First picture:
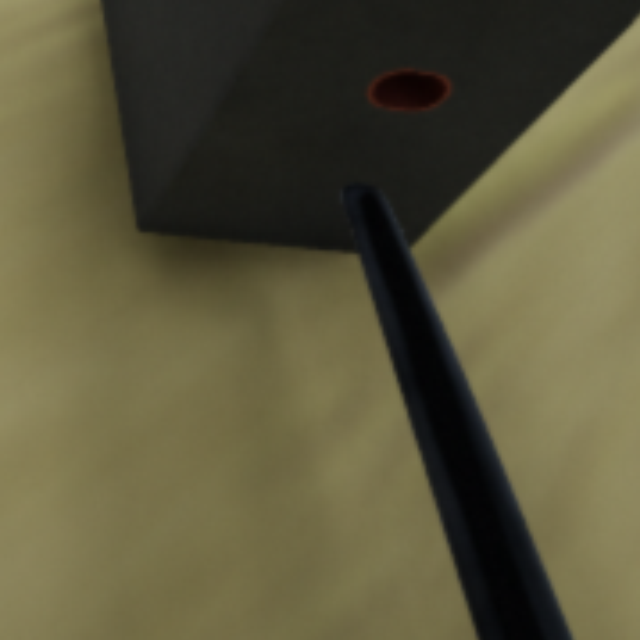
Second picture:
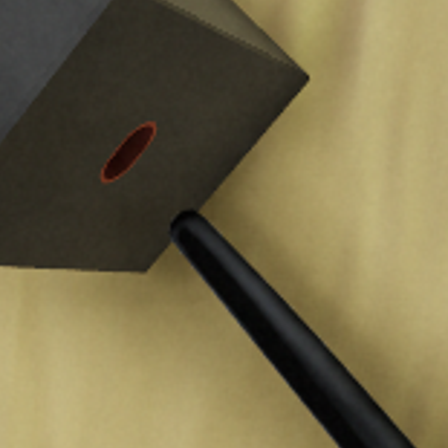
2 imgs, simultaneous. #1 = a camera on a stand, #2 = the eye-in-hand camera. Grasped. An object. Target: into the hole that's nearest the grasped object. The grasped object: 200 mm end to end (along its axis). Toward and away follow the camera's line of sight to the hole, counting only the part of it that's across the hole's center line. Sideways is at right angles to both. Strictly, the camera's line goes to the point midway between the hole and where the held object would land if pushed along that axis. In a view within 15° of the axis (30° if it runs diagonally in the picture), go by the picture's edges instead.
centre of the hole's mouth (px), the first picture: (409, 91)
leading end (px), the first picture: (359, 185)
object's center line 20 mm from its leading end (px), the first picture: (433, 393)
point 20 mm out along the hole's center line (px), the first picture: (499, 283)
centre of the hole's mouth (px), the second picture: (128, 152)
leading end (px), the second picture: (176, 216)
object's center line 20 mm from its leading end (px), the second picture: (290, 350)
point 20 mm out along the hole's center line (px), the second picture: (255, 285)
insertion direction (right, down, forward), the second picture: [-0.68, -0.71, 0.20]
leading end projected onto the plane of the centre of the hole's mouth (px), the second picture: (143, 181)
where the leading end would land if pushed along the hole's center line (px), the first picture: (341, 137)
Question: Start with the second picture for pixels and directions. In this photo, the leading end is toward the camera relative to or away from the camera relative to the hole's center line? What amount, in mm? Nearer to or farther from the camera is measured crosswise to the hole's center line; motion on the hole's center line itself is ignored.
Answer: 7.8 mm away
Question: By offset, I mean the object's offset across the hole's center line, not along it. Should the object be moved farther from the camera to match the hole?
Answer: No
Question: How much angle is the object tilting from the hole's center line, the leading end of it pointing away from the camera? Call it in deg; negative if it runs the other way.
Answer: 1
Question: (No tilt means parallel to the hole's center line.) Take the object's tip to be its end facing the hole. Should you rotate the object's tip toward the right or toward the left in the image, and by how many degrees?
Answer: Toward the left, 3°
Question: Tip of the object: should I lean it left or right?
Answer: Left.
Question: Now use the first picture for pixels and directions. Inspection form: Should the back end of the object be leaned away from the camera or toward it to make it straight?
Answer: The back end should be leaned 3° away from the camera.
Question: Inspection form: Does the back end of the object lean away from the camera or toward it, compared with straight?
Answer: The back end leans 3° toward the camera.
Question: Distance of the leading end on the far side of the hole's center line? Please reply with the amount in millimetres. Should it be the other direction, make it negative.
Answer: 2.8
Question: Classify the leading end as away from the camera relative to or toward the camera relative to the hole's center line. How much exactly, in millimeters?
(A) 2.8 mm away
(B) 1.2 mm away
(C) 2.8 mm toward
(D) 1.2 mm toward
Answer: A
